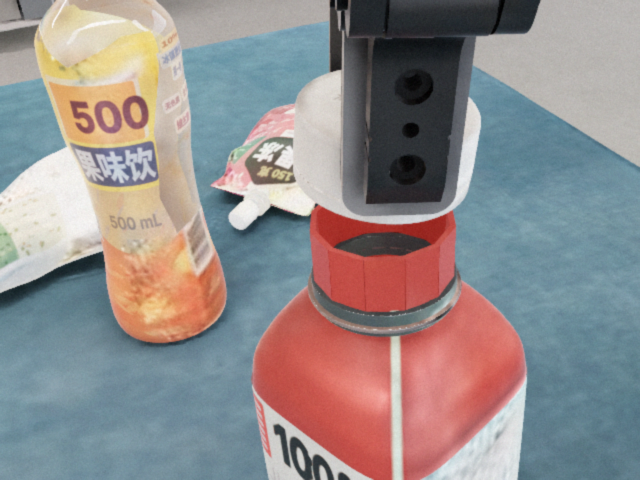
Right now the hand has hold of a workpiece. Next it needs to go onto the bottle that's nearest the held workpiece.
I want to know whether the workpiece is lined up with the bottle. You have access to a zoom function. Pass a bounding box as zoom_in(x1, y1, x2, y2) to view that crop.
zoom_in(240, 50, 550, 360)
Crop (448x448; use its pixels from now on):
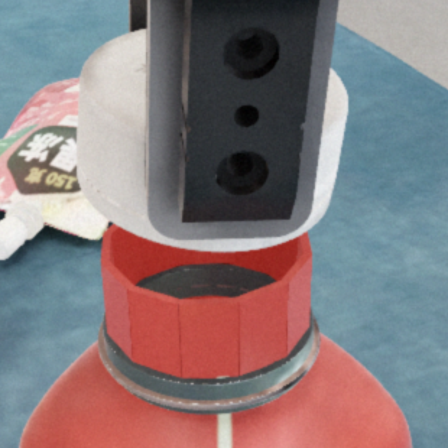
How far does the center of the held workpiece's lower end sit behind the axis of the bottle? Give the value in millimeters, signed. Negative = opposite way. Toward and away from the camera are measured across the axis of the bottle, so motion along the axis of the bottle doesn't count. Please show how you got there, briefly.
Leading end at [203, 178], bottle at [204, 243]
Gap along the axis ≈ 11.3 mm
Pushed straight on, it lands at [204, 238]
Its miss has a component of 5.4 px away from the viewer
Scale that way ≈ 3.26 px/mm
Offset = 5.4 / 3.26 = 1.7 mm
Final answer: 1.7
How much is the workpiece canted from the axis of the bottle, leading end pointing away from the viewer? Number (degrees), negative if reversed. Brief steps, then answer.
Leading end at [203, 178]
10 mm back along its center line: [210, 123]
If it were straight, that would be at [201, 121]
The difference has a component of 1.5 px toward the viewer
At about 2.89 px/mm, that's 1.5 / 2.89 = 0.5 mm
Its rear end leans asin(0.5 / 10) = 3° that way, so its leading end points away from the viewer
Final answer: 3
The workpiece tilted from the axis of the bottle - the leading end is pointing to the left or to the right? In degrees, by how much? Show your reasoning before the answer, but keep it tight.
Leading end at [203, 178]
10 mm back along its center line: [210, 123]
If it were straight, that would be at [201, 121]
The difference has a component of 8.4 px to the right
At about 6.52 px/mm, that's 8.4 / 6.52 = 1.3 mm
Its rear end leans asin(1.3 / 10) = 7° that way, so its leading end points to the left
Final answer: left, 7°
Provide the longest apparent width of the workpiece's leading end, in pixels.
255 px
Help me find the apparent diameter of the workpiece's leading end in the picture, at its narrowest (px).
135 px
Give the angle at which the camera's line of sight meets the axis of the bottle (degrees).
57°
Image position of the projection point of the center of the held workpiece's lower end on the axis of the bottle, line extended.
[202, 183]
